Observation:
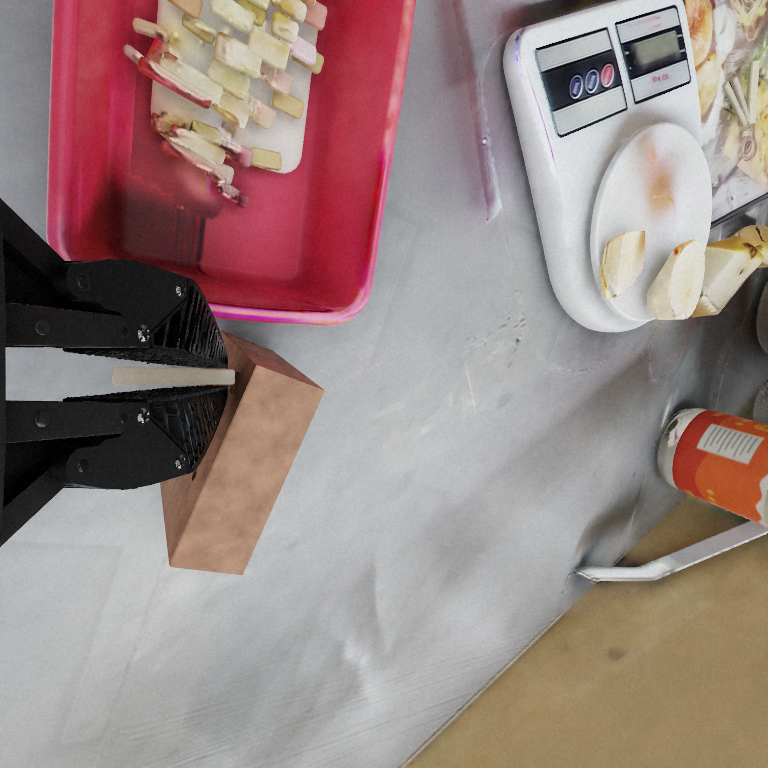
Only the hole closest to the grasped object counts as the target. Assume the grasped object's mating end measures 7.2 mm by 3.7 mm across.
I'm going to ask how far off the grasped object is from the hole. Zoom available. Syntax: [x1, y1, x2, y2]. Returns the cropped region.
[130, 310, 260, 440]
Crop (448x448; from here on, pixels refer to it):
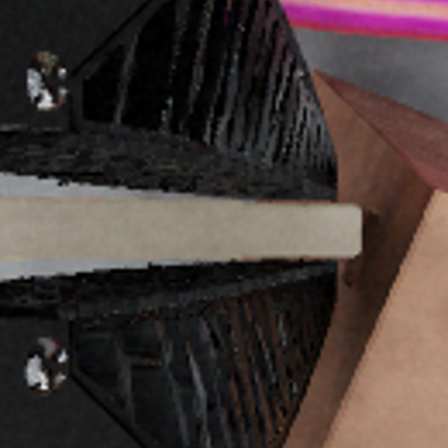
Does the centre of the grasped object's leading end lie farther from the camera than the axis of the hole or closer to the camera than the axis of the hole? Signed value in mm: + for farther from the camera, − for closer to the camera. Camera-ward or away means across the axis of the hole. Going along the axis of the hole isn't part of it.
1
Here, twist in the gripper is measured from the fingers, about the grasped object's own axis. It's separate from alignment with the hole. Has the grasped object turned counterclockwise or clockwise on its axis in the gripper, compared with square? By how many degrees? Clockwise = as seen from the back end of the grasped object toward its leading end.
Hard to tell from this view: somewhere between 7.0° clockwise and 21.0° counterclockwise. A closer look or another angle would help.
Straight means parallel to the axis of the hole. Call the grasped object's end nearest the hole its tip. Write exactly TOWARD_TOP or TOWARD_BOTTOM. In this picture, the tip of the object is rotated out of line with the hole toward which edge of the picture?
TOWARD_TOP
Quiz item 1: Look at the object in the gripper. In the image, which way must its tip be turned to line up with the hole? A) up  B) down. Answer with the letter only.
B
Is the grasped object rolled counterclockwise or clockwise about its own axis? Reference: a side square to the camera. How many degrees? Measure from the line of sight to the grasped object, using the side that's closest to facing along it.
Hard to tell from this view: somewhere between 15.0° clockwise and 14.0° counterclockwise. I'd look again from closer, or from another side.
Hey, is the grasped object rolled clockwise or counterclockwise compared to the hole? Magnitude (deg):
Hard to tell from this view: probably between 10.0° clockwise and 19.0° counterclockwise. A closer look or another angle would help.
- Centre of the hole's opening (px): [360, 247]
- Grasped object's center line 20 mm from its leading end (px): [190, 229]
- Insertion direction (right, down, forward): [0.79, 0.33, 0.52]
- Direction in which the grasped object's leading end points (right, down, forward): [0.84, 0.00, 0.55]
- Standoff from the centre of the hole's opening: 1 mm
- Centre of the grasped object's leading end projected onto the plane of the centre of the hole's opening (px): [364, 232]
